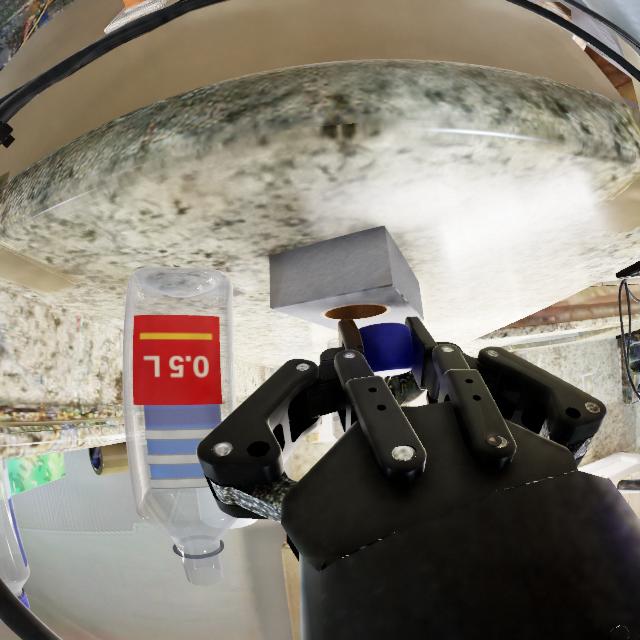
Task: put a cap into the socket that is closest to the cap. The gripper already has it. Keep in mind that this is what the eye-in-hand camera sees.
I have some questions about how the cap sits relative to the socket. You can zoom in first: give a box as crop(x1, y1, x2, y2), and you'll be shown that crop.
crop(290, 260, 490, 460)
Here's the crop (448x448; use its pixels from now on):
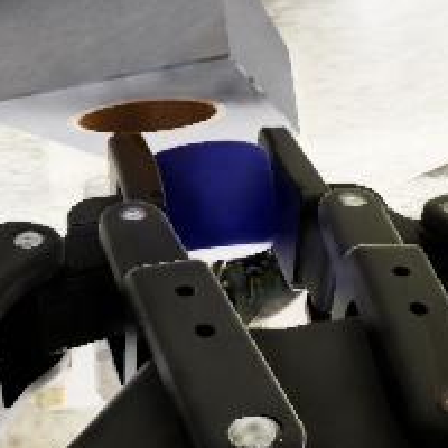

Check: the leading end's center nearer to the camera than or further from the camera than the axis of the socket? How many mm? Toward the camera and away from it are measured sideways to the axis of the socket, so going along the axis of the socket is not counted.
Can't tell exactly from this view: somewhere between 4.0 mm nearer and 7.0 mm further. A closer look or another angle would help.

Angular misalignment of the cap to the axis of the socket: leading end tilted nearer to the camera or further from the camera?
Further

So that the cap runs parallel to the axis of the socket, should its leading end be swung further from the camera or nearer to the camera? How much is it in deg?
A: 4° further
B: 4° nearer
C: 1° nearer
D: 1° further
B

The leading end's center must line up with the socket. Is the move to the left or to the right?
Left

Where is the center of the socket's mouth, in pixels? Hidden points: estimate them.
(147, 118)

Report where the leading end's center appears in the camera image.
(202, 156)

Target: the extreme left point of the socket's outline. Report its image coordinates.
(78, 124)

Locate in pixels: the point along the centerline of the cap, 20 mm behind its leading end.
(211, 242)

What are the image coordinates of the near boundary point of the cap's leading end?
(203, 139)

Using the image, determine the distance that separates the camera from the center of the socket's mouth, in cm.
16.8 cm

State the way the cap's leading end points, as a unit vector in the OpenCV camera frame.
[-0.06, -0.96, 0.29]

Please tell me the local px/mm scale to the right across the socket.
4.2

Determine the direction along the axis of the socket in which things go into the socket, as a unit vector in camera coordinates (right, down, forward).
[-0.06, -0.98, 0.21]

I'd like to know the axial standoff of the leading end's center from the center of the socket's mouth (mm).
10.4 mm

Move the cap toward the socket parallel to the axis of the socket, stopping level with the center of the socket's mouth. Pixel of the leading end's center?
(198, 112)

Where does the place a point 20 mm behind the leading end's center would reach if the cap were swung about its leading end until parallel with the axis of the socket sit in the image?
(210, 243)

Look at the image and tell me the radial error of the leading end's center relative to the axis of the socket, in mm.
12.0 mm
